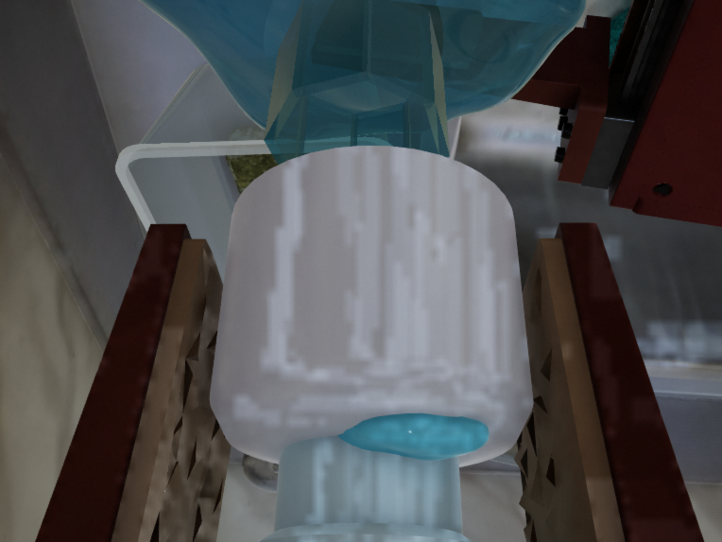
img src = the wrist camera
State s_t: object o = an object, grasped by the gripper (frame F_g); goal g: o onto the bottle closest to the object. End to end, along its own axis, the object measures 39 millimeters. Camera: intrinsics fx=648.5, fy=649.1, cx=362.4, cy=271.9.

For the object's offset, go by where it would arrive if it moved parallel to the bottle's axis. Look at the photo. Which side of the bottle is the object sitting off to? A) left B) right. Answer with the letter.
B
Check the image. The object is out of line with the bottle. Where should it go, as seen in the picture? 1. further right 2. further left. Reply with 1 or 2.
2
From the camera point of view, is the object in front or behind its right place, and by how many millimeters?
In front, 6.6 mm
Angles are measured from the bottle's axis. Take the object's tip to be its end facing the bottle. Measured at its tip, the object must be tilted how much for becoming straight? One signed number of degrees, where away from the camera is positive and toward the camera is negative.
+7°
